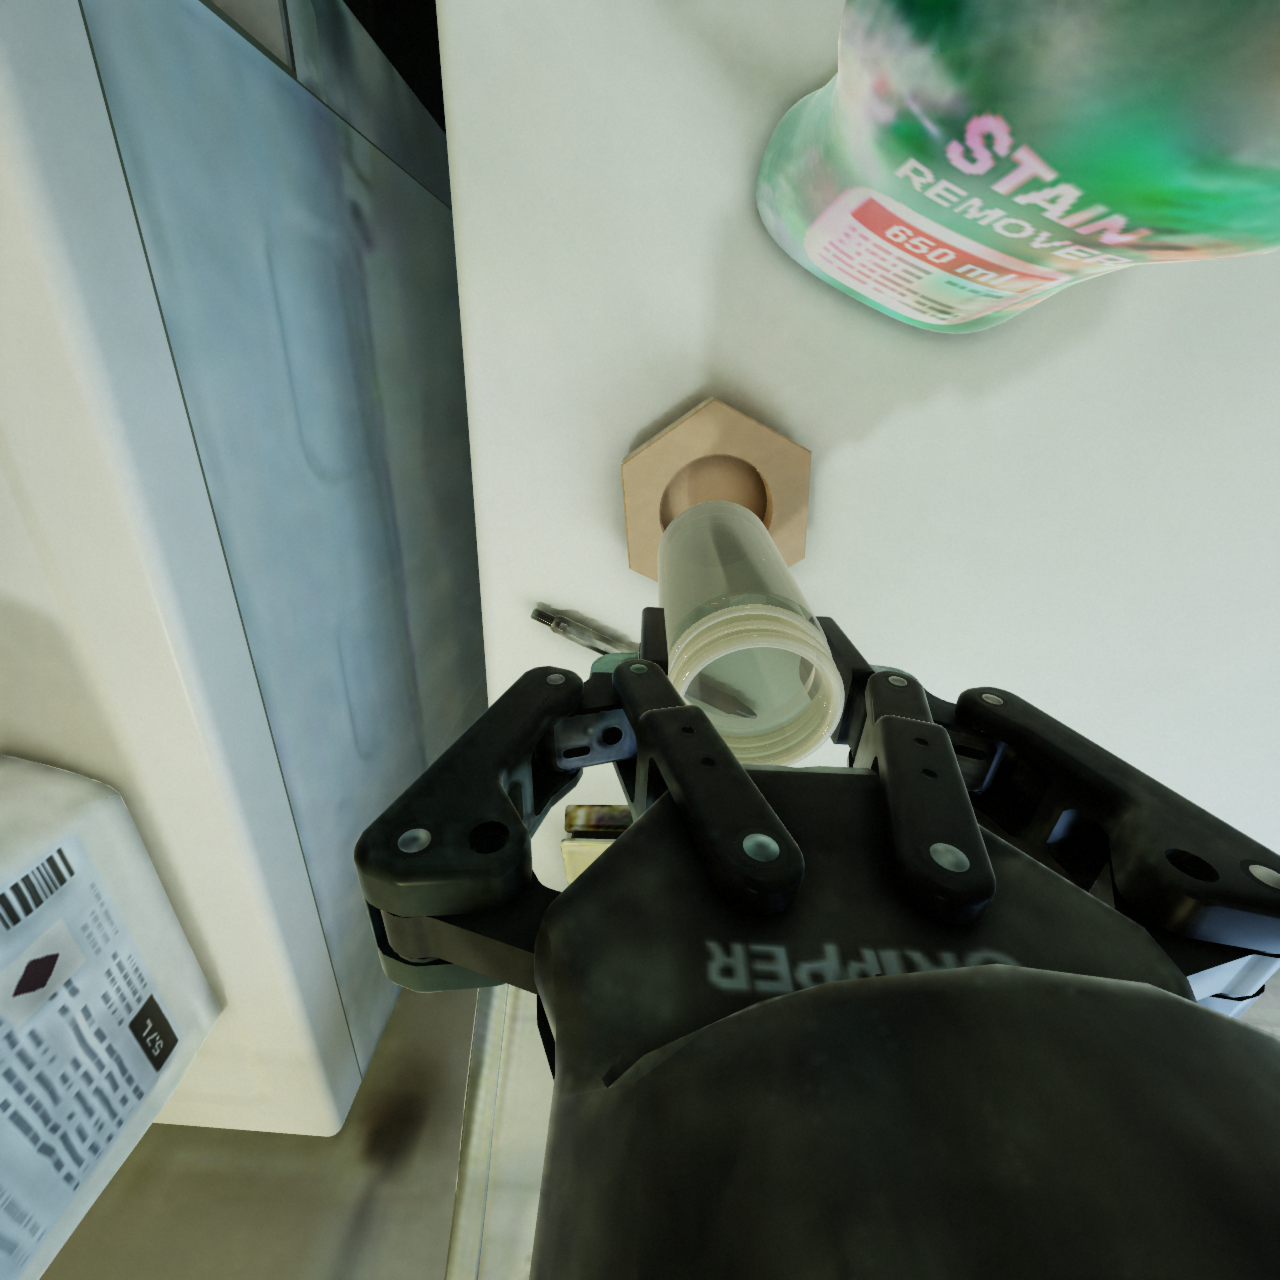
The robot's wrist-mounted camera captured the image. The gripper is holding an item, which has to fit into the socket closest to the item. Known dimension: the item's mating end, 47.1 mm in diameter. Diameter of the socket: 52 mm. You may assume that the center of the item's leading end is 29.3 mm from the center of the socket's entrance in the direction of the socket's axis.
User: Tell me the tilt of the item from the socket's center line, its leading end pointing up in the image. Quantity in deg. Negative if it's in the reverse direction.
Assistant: 4.7

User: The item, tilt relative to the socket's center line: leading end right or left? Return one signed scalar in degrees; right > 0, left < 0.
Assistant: -0.8

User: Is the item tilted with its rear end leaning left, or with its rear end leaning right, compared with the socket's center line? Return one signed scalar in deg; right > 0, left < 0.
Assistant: 0.8

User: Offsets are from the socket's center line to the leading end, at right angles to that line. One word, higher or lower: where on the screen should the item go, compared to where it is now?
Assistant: higher

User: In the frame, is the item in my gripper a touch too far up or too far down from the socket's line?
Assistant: down
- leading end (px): (713, 554)
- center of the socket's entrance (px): (715, 513)
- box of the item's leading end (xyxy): [658, 499, 768, 603]
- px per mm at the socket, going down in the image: 2.2
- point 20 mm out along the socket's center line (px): (720, 523)
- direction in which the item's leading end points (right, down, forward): [0.02, -0.50, 0.86]
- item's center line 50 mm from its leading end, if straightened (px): (727, 596)
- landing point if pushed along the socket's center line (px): (707, 536)
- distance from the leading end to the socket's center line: 11 mm
